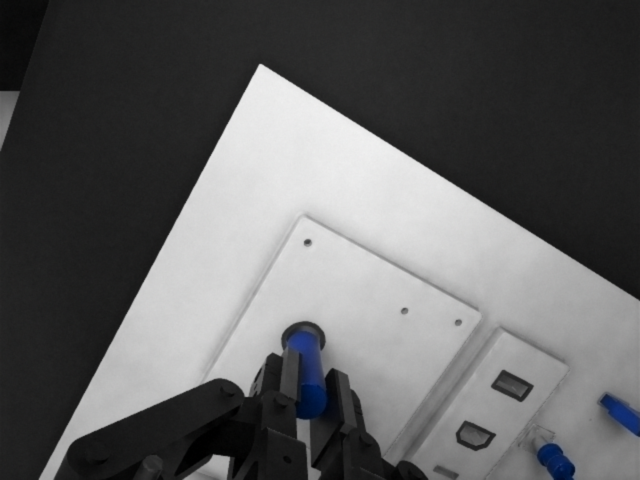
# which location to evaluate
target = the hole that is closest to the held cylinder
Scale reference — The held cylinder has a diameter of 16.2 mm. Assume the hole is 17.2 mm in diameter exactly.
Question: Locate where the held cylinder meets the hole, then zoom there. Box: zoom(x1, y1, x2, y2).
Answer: zoom(240, 290, 390, 440)
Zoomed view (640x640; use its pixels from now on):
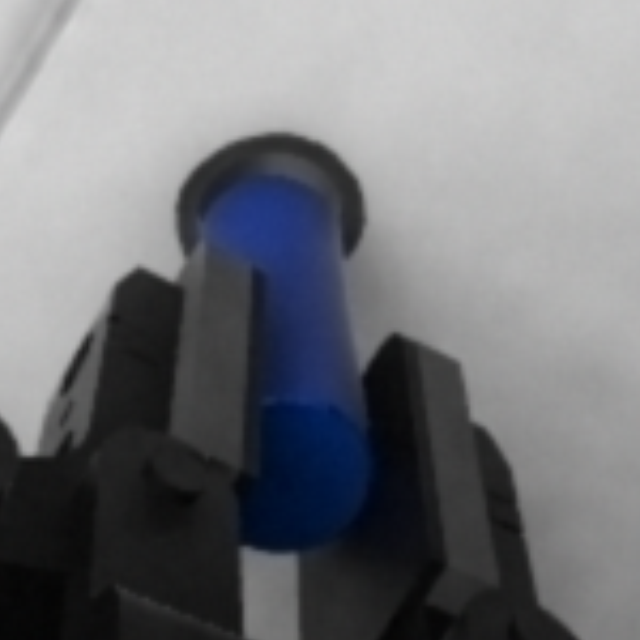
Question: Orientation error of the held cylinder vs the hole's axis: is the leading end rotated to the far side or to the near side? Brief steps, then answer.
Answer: Leading end at (269, 239)
30 mm back along its center line: (278, 372)
If it were straight, that would be at (297, 390)
The difference has a component of 21.1 px to the near side
At about 8.54 px/mm, that's 21.1 / 8.54 = 2.5 mm
Its rear end leans asin(2.5 / 30) = 5° that way, so its leading end points to the far side
Answer: far side
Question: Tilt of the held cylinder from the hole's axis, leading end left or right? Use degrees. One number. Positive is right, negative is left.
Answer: 3
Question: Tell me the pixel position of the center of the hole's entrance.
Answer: (269, 218)
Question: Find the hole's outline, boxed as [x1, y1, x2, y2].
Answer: [196, 152, 341, 282]
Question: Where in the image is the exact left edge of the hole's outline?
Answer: (196, 233)
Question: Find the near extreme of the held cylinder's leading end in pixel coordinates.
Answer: (257, 174)
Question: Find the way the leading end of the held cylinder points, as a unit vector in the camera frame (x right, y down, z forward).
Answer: [-0.07, -0.23, 0.97]
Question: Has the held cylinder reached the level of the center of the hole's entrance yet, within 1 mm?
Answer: no
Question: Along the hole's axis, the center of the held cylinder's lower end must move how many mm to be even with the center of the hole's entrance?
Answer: 4.0 mm
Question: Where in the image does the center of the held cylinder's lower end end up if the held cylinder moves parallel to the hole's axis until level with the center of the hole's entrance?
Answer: (266, 222)
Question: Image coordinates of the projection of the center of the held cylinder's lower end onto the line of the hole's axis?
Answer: (272, 235)
